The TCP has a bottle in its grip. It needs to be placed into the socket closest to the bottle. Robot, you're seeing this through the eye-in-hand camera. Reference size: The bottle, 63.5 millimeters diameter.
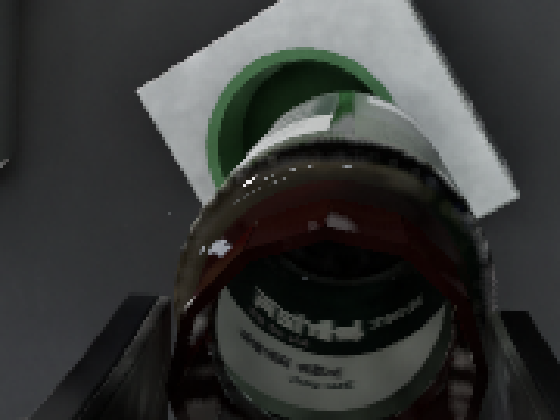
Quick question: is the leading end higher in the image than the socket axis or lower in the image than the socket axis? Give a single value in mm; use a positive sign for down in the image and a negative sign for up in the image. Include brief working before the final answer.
Leading end at (347, 181), socket at (305, 151)
Gap along the axis ≈ 5.3 mm
Pushed straight in, it lands at (350, 178)
Its miss has a component of 25.8 px down in the image
Scale that way ≈ 2.78 px/mm
Offset = 25.8 / 2.78 = 9.3 mm
Answer: +9.3
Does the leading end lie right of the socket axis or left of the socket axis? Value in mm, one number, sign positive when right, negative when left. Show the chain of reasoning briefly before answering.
Leading end at (347, 181), socket at (305, 151)
Gap along the axis ≈ 5.3 mm
Pushed straight in, it lands at (350, 178)
Its miss has a component of 45.0 px right
Scale that way ≈ 2.77 px/mm
Offset = 45.0 / 2.77 = 16.2 mm
Answer: +16.2
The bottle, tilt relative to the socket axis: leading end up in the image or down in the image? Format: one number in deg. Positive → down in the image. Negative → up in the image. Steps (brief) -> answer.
Leading end at (347, 181)
50 mm back along its center line: (343, 233)
If it were straight, that would be at (310, 228)
The difference has a component of 4.2 px down in the image
At about 3.76 px/mm, that's 4.2 / 3.76 = 1.1 mm
Its back end leans asin(1.1 / 50) = 1° that way, so its leading end points up in the image
Answer: -1
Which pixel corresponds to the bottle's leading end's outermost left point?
(259, 183)
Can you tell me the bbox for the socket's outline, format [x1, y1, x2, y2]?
[217, 59, 396, 240]
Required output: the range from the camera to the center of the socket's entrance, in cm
20.9 cm
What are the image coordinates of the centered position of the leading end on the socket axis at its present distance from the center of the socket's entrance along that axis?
(301, 154)
